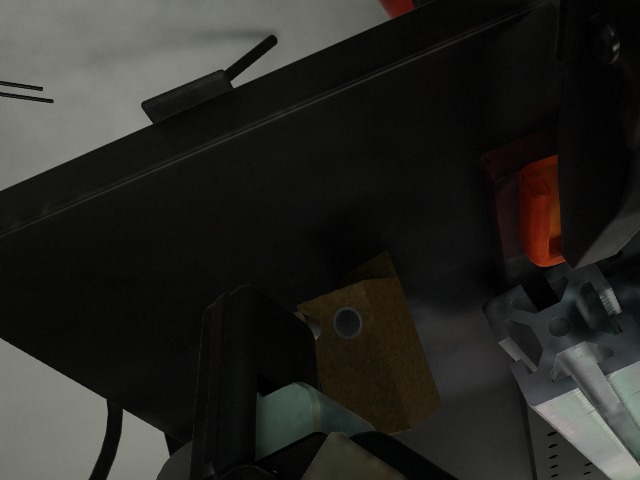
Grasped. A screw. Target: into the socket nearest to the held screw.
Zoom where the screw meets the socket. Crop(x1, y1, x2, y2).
crop(280, 280, 380, 380)
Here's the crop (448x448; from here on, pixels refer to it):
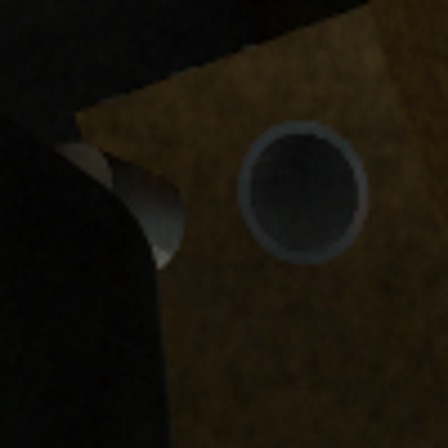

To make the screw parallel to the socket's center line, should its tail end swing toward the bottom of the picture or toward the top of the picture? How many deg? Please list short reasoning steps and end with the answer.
Leading end at (145, 226)
10 mm back along its center line: (34, 182)
If it were straight, that would be at (50, 249)
The difference has a component of 69.1 px toward the top of the picture
At about 20.42 px/mm, that's 69.1 / 20.42 = 3.4 mm
Its tail end leans asin(3.4 / 10) = 20° that way, so its leading end points toward the bottom of the picture
Answer: Down, 20 degrees
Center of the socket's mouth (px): (302, 192)
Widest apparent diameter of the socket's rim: 121 px
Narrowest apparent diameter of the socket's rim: 107 px
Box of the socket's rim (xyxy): [249, 132, 357, 252]
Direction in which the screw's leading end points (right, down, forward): [0.54, 0.34, 0.77]
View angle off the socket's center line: 25 degrees
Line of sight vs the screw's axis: 36 degrees
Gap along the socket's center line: 20.8 mm
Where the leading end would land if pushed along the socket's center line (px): (306, 187)
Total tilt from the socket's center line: 20 degrees
